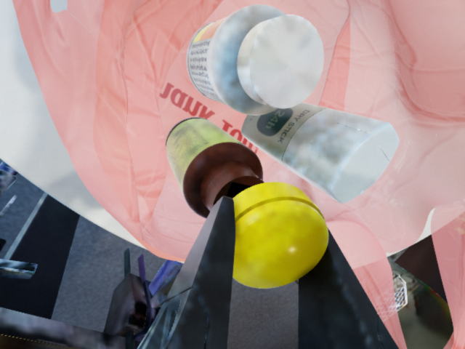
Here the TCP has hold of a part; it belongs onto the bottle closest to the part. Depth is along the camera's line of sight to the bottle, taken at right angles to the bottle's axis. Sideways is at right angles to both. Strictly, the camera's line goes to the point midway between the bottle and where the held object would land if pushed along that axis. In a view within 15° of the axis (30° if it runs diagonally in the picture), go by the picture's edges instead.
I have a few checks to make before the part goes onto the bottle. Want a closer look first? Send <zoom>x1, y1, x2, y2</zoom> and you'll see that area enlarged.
<zoom>130, 120, 310, 300</zoom>
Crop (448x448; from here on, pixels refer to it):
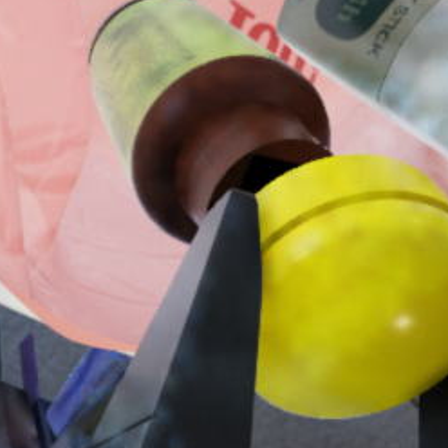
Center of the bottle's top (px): (280, 210)
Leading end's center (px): (337, 261)
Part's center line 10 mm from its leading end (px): (358, 304)
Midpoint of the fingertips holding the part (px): (337, 235)
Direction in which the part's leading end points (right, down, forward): [-0.19, -0.46, 0.87]
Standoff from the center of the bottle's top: 26.3 mm
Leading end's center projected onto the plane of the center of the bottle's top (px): (275, 187)
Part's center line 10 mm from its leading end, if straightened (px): (369, 298)

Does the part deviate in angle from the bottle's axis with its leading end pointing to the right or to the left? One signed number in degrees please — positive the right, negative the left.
10

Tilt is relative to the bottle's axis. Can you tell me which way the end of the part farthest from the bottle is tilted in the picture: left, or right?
Left

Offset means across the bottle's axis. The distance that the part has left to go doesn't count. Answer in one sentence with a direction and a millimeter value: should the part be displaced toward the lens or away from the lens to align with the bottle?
It should be displaced 5.2 mm away from the lens.

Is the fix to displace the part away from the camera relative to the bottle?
Yes
